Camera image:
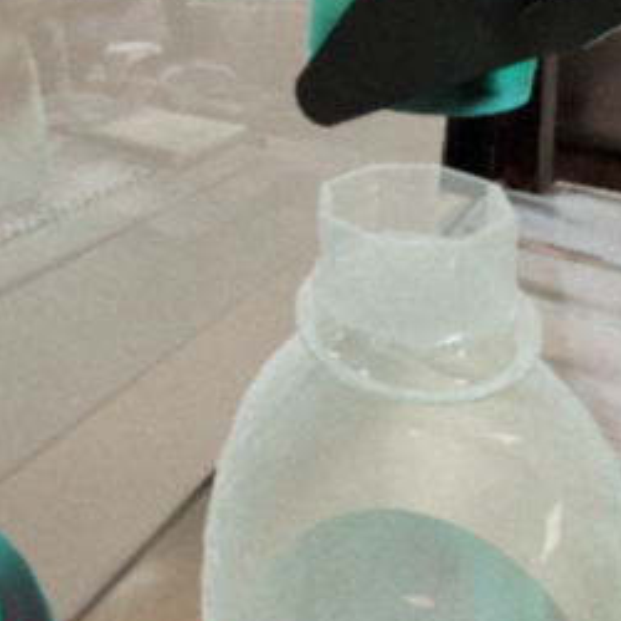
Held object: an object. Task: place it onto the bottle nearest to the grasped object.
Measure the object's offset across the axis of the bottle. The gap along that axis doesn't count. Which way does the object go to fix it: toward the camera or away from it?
Toward the camera, 12 mm.
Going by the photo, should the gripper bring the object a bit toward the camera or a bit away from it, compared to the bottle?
A bit toward the camera, 12 mm.
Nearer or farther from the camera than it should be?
farther
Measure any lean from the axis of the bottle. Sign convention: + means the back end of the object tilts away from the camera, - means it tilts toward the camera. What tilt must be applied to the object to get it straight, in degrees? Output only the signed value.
+2.2
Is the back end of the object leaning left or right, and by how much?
Right, 6.6°
